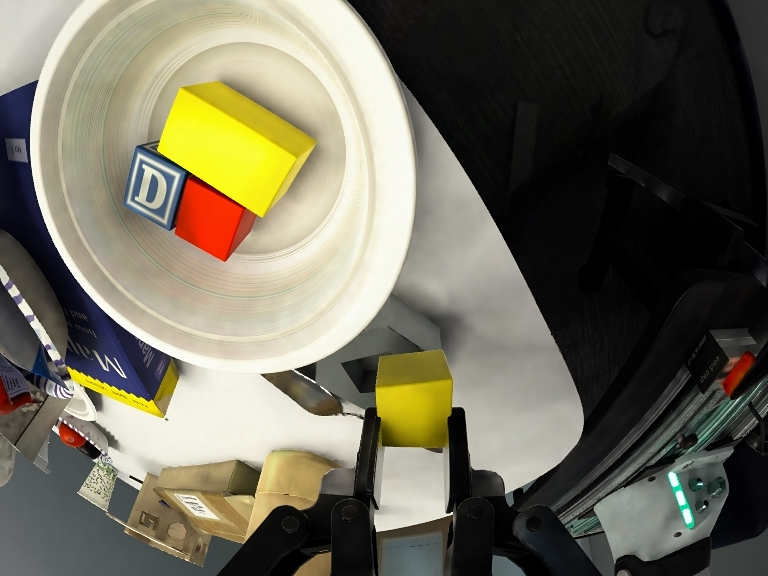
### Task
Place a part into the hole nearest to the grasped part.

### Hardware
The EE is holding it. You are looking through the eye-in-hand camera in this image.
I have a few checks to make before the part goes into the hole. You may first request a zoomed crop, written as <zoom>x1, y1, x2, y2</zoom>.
<zoom>300, 260, 550, 510</zoom>
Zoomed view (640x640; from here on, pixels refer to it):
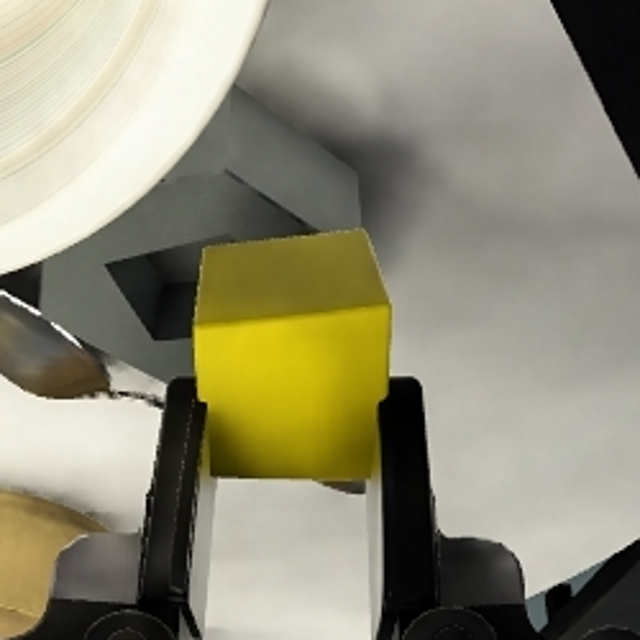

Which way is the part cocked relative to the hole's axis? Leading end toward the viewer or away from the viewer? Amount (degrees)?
Away, 25°

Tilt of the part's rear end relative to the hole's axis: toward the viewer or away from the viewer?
Toward

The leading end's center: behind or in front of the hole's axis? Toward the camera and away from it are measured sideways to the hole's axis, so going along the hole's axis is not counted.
In front

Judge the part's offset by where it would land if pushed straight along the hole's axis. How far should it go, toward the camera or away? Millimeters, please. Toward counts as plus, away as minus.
-24.3 mm

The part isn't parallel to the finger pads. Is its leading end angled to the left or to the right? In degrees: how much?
Left, 2°

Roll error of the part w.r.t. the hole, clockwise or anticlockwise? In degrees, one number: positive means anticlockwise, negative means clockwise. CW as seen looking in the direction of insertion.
-16

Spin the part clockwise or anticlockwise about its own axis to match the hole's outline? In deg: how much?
Anticlockwise, 16°

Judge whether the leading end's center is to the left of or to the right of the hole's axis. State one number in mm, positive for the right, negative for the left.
18.3

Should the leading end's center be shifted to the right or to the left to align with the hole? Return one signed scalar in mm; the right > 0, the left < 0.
-18.3

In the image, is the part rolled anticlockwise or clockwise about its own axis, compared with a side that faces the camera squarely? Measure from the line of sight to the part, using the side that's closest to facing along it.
Clockwise
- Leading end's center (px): (286, 313)
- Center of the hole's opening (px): (191, 294)
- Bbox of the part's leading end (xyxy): [203, 229, 366, 384]
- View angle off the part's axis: 28°
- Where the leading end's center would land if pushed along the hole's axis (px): (287, 221)
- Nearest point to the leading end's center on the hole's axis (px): (181, 381)
